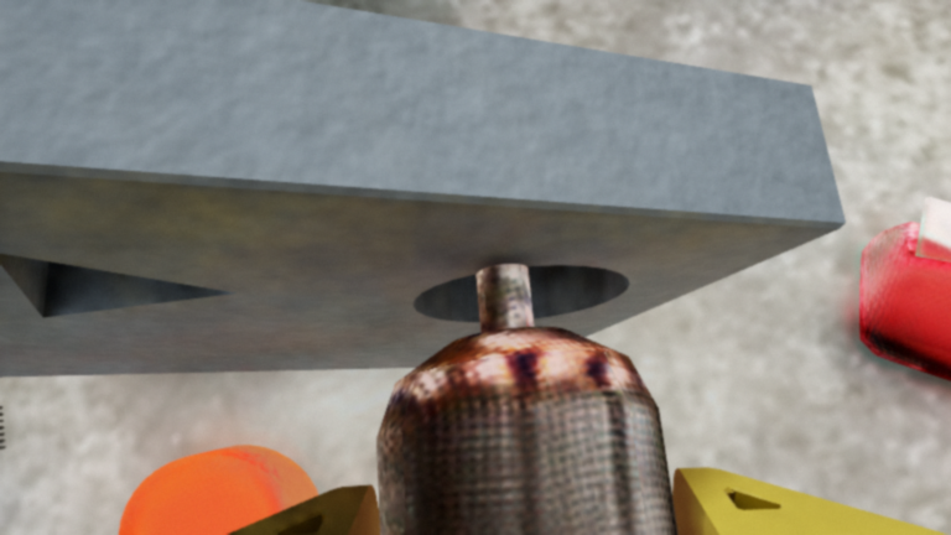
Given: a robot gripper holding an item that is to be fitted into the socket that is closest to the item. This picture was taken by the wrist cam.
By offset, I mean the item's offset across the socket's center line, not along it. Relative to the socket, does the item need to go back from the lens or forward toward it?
Back from the lens, 18.7 mm.

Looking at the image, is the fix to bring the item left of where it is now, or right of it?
The fix is to bring it right.

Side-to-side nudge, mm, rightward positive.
2.3 mm

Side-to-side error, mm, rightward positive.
-2.3 mm
